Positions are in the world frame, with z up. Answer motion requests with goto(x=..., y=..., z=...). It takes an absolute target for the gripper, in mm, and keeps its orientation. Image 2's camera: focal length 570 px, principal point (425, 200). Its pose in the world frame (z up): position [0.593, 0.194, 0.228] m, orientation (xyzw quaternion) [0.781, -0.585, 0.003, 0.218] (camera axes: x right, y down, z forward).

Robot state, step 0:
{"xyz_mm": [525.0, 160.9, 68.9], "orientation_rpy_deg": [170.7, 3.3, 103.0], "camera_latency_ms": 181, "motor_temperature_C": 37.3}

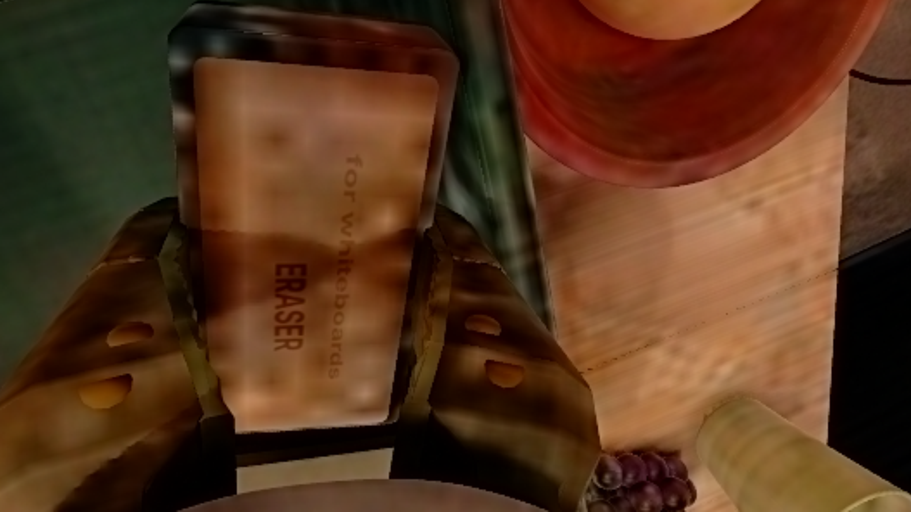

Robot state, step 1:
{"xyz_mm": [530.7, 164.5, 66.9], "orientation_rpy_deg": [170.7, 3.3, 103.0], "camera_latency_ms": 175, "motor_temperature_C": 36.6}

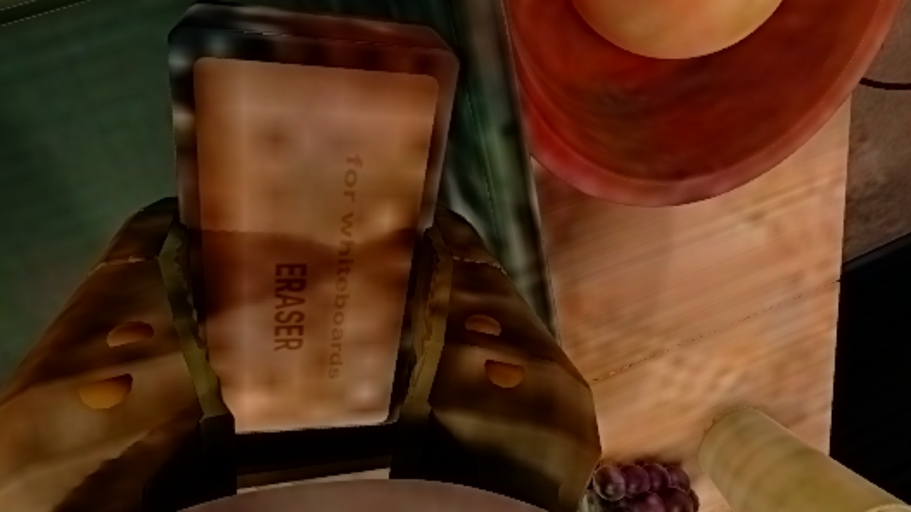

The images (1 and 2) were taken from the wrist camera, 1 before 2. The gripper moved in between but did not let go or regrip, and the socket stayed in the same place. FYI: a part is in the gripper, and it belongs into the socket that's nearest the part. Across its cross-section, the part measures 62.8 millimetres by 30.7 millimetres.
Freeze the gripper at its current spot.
goto(x=530.7, y=164.5, z=66.9)
